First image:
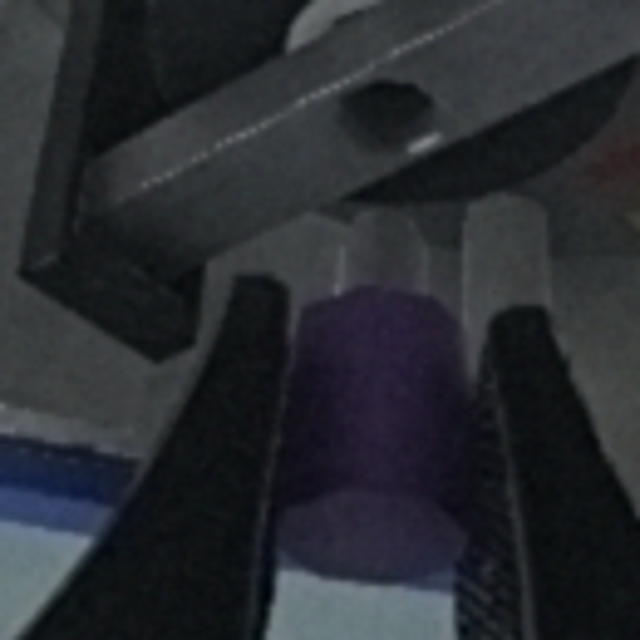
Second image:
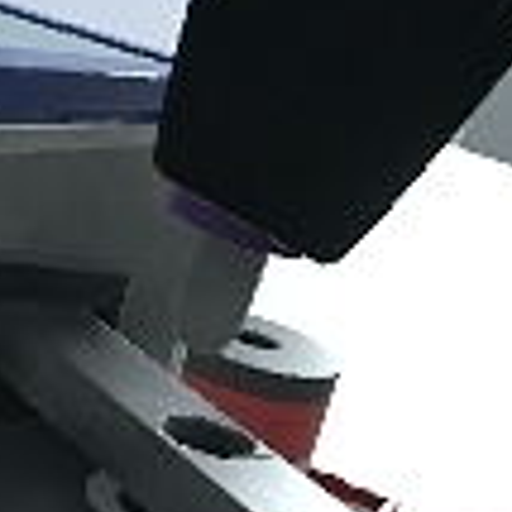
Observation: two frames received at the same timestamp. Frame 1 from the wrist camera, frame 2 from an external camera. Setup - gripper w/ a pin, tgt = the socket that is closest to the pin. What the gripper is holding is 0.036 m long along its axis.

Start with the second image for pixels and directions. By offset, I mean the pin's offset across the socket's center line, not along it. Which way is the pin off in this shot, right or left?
It's off to the left.
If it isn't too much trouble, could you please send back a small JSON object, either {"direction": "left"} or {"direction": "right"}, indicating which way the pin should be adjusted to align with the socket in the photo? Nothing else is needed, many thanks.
{"direction": "right"}
